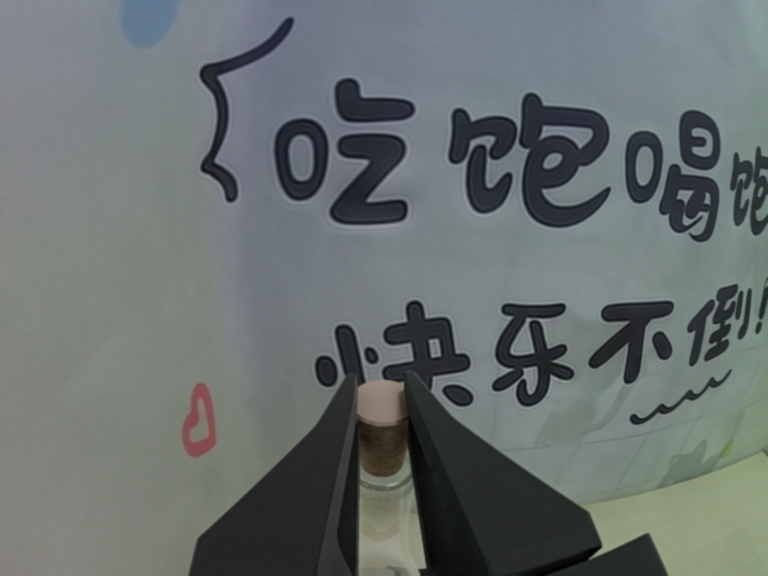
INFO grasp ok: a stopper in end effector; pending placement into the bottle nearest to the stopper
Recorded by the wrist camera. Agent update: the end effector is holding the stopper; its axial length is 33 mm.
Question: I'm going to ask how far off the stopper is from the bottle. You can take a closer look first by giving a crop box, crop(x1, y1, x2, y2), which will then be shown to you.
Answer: crop(320, 360, 480, 520)
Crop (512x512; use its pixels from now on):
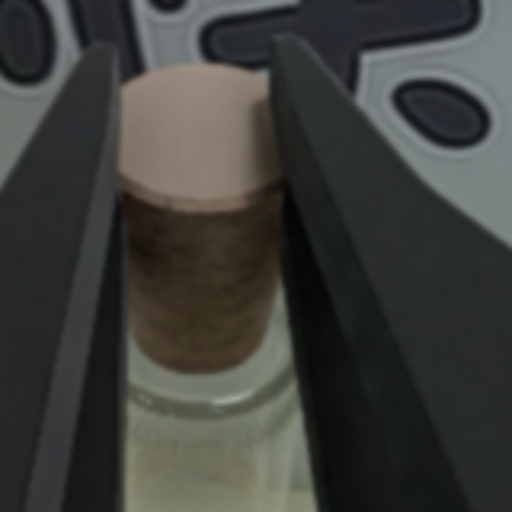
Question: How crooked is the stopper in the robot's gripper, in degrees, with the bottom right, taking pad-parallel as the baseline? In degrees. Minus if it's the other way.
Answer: -2
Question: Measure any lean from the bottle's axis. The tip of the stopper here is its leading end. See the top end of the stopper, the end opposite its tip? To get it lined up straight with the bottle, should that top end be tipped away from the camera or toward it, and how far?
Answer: Away from the camera, 2 degrees.
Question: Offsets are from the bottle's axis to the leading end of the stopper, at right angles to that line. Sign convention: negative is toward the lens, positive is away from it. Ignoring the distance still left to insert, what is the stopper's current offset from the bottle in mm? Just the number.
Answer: -1.6
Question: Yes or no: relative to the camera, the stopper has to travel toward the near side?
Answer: No
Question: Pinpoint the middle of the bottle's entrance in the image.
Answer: (199, 325)
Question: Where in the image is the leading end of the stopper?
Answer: (198, 325)
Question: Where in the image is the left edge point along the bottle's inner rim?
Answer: (109, 322)
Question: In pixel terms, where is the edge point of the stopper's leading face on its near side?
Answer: (196, 380)
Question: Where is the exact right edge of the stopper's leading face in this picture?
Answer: (268, 326)
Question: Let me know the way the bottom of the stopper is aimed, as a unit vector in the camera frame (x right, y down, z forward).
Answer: [-0.02, 0.92, 0.38]
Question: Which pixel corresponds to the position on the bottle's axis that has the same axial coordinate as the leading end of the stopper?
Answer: (199, 315)
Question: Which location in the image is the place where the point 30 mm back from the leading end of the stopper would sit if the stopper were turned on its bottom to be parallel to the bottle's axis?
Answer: (203, 144)
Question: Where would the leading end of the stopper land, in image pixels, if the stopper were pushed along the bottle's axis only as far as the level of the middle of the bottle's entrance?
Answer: (197, 335)
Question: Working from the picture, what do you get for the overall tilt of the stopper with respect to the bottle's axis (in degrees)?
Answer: 2°
